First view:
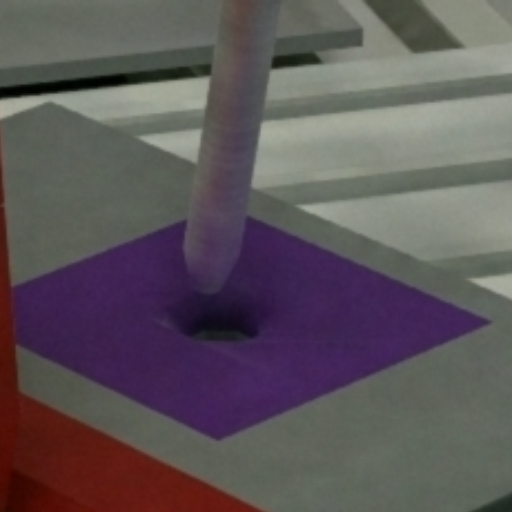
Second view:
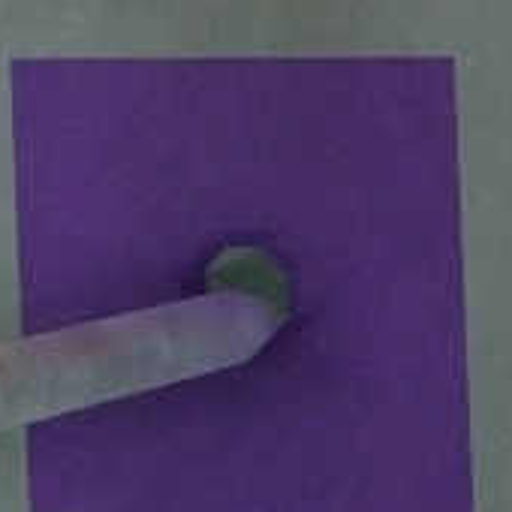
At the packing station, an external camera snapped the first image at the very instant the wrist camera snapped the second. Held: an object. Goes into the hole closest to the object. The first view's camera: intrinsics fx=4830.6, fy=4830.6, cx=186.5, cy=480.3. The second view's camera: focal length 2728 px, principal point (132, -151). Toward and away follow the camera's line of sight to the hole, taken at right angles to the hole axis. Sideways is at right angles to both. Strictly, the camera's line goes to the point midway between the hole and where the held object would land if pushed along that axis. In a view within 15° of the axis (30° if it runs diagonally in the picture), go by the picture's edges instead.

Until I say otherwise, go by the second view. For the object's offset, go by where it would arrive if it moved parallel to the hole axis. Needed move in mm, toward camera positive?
-2.3 mm
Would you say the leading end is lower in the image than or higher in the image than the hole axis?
Lower
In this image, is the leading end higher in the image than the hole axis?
No
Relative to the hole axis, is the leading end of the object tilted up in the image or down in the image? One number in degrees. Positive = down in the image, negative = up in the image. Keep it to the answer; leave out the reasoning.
+6
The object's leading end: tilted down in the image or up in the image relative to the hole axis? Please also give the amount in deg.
6° down
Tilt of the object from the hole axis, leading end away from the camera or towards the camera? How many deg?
10° towards
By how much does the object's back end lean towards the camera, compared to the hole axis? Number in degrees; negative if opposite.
-10
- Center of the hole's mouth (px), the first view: (221, 316)
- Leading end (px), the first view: (205, 287)
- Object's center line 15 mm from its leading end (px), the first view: (228, 145)
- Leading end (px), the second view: (264, 318)
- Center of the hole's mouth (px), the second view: (234, 300)
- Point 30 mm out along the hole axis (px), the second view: (35, 386)
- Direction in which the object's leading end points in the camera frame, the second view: [0.60, -0.01, 0.80]
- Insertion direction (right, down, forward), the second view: [0.43, -0.02, 0.90]
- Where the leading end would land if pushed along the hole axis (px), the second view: (272, 314)
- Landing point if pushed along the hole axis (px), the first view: (205, 303)
